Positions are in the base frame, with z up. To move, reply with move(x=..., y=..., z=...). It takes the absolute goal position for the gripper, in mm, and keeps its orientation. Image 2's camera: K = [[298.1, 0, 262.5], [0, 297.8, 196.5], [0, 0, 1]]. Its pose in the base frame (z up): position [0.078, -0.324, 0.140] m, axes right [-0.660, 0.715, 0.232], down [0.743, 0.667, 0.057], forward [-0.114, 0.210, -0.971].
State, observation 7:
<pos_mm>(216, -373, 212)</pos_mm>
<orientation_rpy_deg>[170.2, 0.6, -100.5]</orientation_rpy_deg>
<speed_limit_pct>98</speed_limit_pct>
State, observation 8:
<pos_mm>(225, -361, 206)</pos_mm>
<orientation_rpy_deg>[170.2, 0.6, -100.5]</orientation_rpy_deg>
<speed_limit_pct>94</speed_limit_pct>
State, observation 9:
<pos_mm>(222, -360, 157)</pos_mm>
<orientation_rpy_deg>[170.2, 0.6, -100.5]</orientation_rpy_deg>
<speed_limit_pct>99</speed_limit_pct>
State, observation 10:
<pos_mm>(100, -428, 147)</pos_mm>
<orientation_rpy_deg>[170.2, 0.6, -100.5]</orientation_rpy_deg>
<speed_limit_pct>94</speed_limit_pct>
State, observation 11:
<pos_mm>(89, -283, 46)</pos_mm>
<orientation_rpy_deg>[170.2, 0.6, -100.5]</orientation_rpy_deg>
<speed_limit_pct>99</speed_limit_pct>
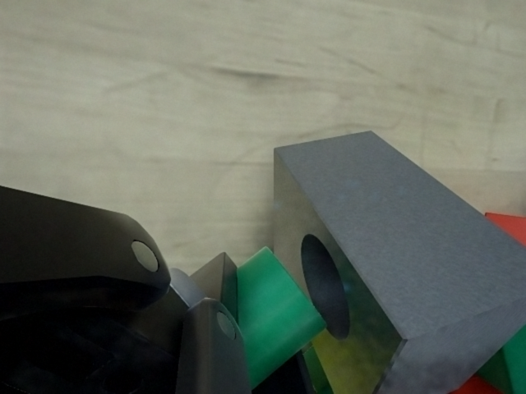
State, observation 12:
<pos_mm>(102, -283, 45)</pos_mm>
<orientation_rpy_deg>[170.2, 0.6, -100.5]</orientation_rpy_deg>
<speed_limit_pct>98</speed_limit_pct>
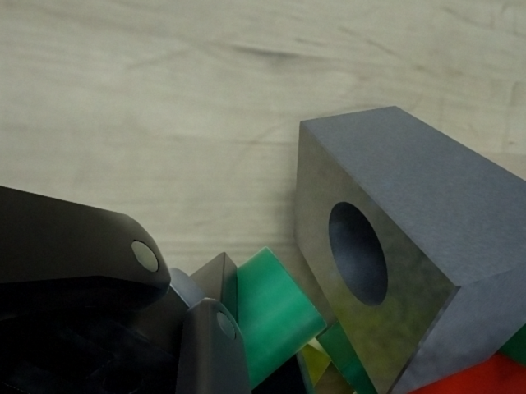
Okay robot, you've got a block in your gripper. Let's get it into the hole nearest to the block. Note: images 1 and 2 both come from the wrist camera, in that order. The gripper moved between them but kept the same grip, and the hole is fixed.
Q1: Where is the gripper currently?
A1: (102, -283, 45)
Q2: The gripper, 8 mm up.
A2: move(x=102, y=-283, z=53)
